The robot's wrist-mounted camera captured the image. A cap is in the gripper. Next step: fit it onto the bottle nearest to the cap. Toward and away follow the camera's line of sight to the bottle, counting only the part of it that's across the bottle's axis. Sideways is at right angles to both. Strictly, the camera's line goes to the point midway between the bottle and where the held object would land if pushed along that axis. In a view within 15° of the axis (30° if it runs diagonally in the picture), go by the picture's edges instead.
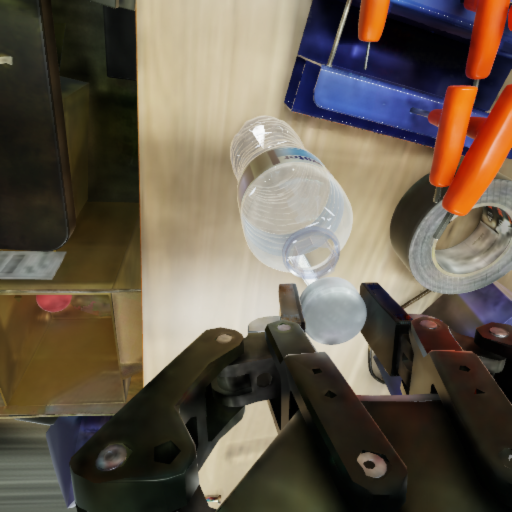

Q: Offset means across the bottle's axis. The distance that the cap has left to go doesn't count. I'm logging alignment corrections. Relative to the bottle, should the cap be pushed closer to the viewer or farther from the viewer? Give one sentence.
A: It should be pushed closer to the viewer.

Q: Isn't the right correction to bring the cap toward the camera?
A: Yes

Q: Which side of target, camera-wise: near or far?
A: Far.

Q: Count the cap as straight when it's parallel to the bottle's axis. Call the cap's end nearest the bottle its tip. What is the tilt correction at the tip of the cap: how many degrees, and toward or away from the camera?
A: 9.5° toward the camera

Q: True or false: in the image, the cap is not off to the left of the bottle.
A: False

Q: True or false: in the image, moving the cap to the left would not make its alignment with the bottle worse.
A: False

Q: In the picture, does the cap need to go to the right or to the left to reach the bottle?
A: It needs to go to the right.
